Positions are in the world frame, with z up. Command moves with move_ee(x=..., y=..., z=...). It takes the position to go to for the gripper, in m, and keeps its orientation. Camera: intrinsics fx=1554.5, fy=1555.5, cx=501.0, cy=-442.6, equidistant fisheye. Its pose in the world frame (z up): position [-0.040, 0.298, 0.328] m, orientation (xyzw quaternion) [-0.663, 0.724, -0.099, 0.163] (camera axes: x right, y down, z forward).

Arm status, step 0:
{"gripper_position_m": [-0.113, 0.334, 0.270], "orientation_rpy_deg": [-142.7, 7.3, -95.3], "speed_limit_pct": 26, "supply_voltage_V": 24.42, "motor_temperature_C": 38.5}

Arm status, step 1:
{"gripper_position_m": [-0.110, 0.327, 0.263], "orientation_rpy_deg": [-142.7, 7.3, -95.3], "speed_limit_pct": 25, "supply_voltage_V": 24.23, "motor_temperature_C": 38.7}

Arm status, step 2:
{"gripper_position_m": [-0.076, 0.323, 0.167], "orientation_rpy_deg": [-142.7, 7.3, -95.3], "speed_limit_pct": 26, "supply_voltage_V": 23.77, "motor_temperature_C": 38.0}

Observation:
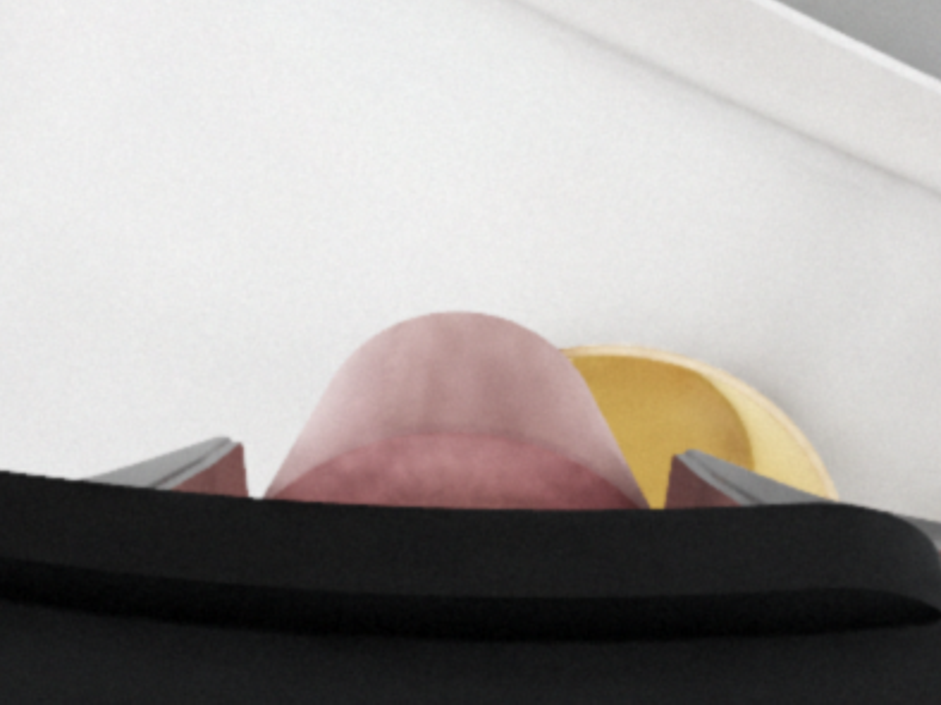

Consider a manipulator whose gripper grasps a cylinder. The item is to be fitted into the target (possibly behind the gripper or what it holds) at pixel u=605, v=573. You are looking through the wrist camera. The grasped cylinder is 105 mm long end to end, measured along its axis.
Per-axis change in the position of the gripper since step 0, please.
[0.037, -0.011, -0.103]
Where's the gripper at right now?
[-0.076, 0.323, 0.167]
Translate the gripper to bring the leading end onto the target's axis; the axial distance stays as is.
move_ee(x=-0.100, y=0.303, z=0.167)
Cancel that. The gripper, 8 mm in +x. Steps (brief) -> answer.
Now at [-0.076, 0.323, 0.167]
Move by [0.008, 0.000, 0.000]
x: -0.076 + 0.008 = -0.068
y: 0.323 + 0.000 = 0.323
z: 0.167 + 0.000 = 0.167
So: move_ee(x=-0.068, y=0.323, z=0.167)
